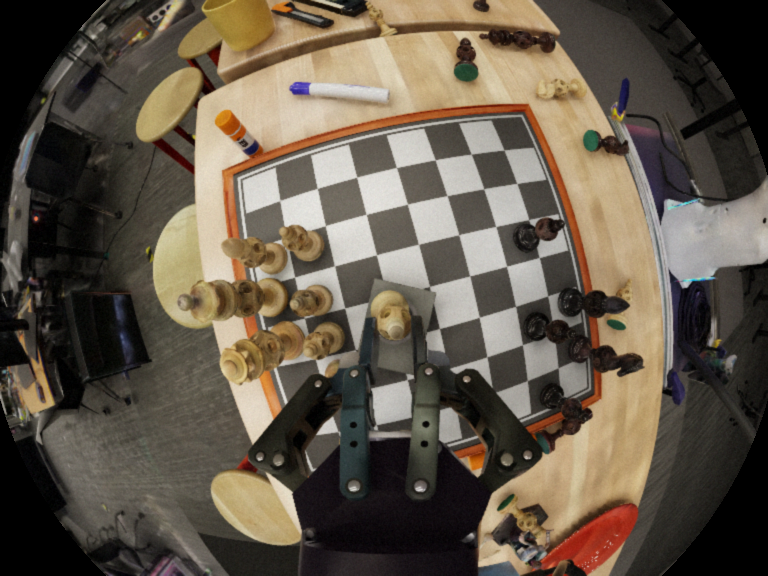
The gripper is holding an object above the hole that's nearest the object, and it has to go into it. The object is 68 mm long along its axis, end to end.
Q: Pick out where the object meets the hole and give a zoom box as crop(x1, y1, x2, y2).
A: crop(320, 250, 440, 370)
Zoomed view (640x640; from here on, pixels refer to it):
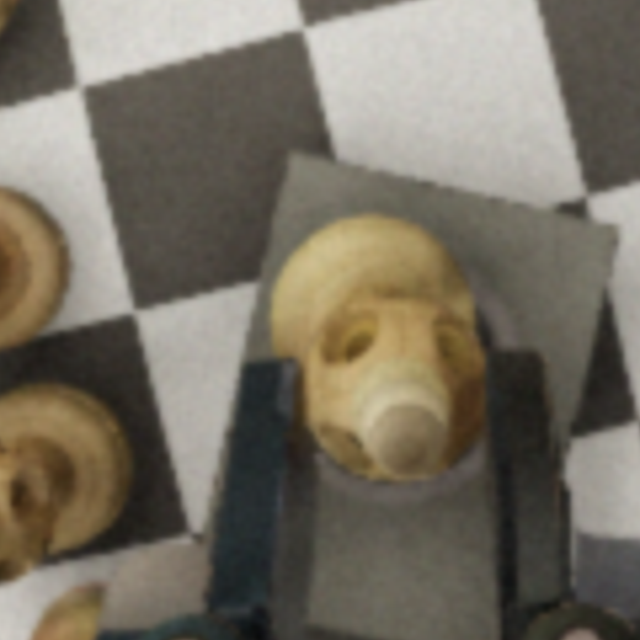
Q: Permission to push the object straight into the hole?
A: No. Tilt the object's tail end 4° left and 8° up in the image, pivoting on its leading end. Shift the object 3.8 mm right and 9.6 mm down in the image. Then push it straight in.
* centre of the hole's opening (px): (396, 377)
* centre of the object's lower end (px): (369, 314)
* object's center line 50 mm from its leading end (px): (401, 403)
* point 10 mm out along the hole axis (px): (397, 384)
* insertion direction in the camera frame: [0.02, 0.01, 1.00]
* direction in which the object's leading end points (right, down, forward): [-0.05, -0.12, 0.99]
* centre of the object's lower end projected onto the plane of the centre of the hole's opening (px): (369, 312)
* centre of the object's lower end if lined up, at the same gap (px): (396, 382)
